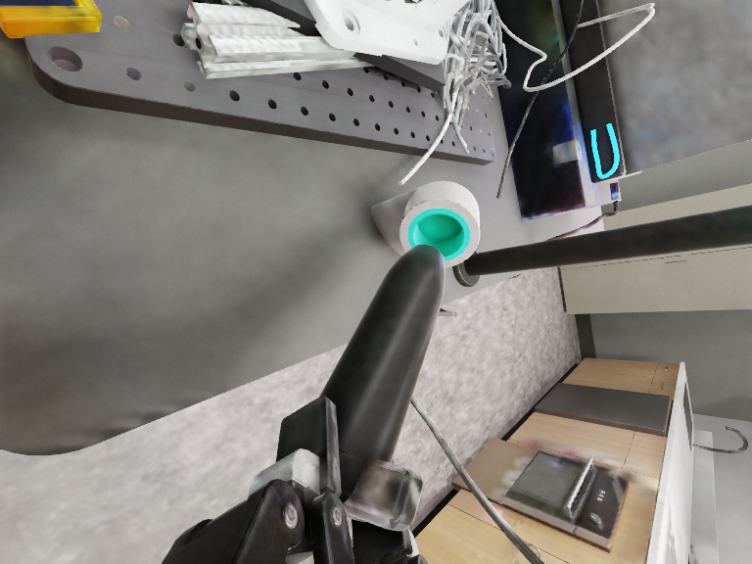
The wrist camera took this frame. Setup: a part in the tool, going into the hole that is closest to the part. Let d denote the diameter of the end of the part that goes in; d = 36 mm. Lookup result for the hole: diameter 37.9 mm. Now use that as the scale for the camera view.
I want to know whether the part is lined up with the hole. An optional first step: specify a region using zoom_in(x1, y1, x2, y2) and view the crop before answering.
zoom_in(280, 180, 590, 490)
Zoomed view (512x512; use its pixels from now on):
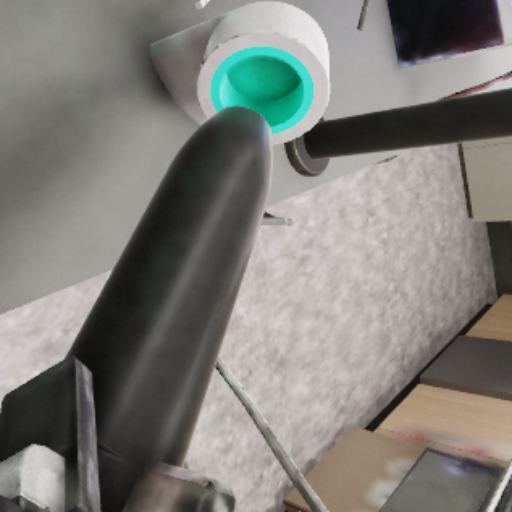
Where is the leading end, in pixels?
[241, 128]
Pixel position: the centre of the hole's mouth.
[260, 93]
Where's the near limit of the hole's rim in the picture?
[267, 55]
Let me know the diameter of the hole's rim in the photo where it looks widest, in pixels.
85 px
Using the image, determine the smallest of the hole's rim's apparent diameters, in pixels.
72 px
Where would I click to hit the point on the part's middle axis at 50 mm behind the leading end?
[205, 214]
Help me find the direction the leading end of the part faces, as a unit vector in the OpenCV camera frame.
[0.37, -0.66, 0.65]
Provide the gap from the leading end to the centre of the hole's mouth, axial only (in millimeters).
27 mm
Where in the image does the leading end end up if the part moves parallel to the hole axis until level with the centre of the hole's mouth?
[248, 94]
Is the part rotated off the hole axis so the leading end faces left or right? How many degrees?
Right, 8.5°
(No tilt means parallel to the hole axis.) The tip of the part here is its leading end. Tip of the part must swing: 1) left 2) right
1
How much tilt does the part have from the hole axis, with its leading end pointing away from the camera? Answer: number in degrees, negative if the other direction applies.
-4.8
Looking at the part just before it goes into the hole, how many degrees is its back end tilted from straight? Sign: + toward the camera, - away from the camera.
-4.8°
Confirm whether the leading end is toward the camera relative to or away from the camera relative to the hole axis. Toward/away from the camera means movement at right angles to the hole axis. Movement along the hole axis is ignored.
Away
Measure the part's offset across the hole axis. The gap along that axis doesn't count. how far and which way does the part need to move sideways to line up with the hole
6 mm right
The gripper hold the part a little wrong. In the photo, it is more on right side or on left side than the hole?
Left side
